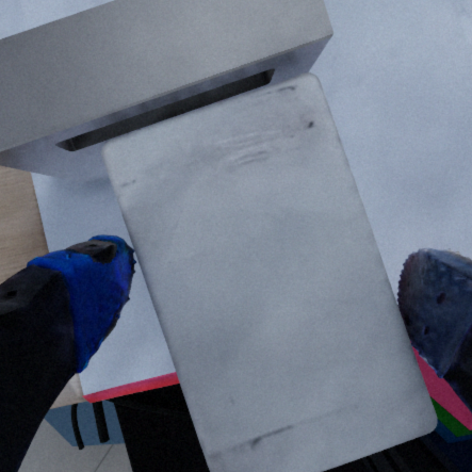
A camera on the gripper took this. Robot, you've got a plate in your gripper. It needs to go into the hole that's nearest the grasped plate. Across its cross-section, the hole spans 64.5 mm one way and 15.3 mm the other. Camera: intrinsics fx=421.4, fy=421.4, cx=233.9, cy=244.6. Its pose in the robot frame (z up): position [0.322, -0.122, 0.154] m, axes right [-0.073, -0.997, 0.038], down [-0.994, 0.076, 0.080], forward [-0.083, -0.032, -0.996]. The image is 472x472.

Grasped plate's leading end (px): (208, 111)
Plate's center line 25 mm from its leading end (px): (237, 196)
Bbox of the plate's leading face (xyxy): [97, 66, 315, 151]
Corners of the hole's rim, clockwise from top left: (52, 144), (276, 66), (269, 83), (71, 152)
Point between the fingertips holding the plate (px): (264, 246)
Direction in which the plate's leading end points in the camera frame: [-0.33, -0.95, 0.00]
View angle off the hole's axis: 76 deg
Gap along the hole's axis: 4.7 mm
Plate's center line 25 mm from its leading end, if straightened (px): (237, 196)
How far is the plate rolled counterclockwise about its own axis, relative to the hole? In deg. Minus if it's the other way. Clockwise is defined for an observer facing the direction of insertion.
0
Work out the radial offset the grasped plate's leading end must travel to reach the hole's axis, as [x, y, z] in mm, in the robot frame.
[-2.8, 10.5, -5.4]
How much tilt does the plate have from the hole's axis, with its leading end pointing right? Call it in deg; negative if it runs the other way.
0
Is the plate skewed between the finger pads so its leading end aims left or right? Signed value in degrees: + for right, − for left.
-22
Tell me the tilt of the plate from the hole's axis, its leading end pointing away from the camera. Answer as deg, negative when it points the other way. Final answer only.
5
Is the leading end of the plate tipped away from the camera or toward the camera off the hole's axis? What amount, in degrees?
5 deg away
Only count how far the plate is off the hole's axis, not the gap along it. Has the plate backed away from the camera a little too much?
No
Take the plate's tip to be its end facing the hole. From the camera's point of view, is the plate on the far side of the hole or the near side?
The near side
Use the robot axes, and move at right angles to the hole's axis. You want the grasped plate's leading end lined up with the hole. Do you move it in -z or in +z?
-z
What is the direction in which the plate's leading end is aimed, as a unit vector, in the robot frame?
[0.96, 0.25, -0.09]
